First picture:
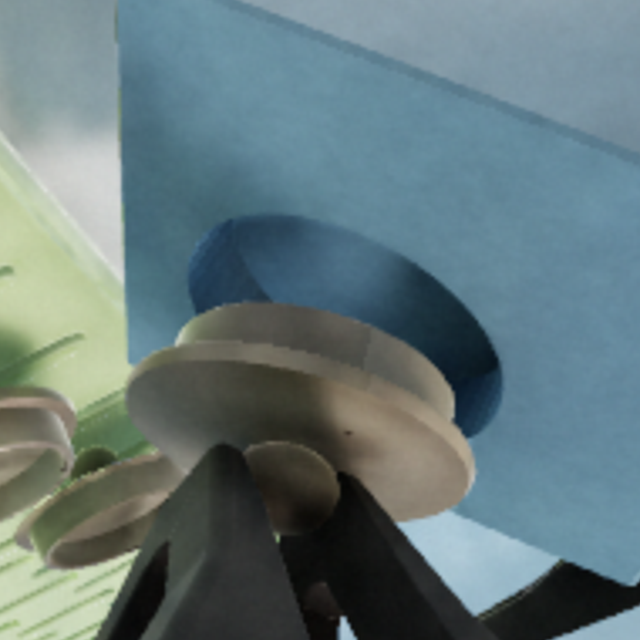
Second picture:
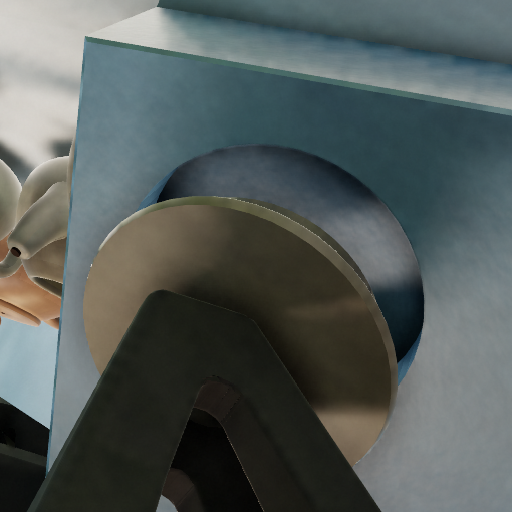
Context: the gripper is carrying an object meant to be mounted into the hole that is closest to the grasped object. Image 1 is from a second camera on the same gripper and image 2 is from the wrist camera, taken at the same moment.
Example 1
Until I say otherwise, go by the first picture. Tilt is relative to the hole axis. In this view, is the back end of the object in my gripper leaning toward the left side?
No
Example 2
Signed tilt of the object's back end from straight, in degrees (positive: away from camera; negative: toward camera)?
+4°
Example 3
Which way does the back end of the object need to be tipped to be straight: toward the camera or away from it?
The back end needs to be tipped toward the camera.
